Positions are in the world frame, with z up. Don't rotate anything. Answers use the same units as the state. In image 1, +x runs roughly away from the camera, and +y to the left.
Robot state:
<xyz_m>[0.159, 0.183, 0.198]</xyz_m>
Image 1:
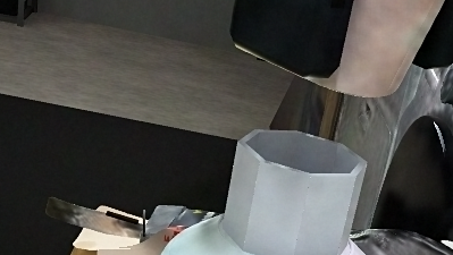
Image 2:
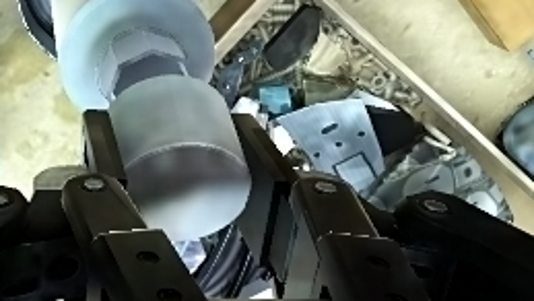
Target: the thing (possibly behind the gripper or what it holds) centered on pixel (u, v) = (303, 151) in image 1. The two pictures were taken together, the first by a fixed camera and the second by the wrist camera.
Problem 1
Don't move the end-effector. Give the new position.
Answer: [0.159, 0.183, 0.198]
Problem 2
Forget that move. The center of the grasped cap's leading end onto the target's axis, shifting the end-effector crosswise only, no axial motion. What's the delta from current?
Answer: [0.000, 0.000, 0.000]
